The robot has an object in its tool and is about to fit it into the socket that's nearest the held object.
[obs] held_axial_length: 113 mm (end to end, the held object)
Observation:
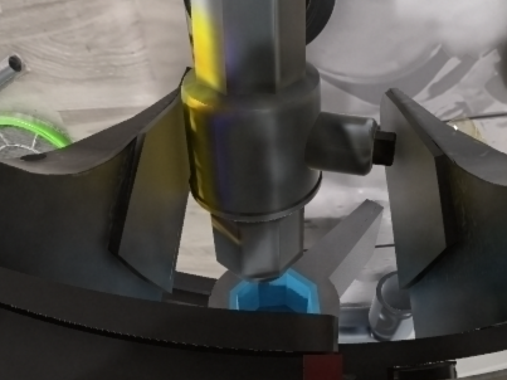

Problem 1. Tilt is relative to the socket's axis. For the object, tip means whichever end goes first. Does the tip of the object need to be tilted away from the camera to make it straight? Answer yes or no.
yes
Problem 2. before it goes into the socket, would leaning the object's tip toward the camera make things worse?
yes
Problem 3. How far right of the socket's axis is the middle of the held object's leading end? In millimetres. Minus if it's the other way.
-5
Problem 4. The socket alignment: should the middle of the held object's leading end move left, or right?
right
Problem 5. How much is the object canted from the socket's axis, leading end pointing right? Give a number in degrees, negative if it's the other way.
1.0
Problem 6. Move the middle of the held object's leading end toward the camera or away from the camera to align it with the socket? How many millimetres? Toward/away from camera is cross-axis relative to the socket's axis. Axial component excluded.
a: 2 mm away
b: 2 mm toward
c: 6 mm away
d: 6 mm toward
a
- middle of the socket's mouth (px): (274, 304)
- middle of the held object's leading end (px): (260, 261)
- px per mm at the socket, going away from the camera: 1.9
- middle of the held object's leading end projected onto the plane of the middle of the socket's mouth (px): (262, 308)
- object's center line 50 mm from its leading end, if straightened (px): (257, 164)
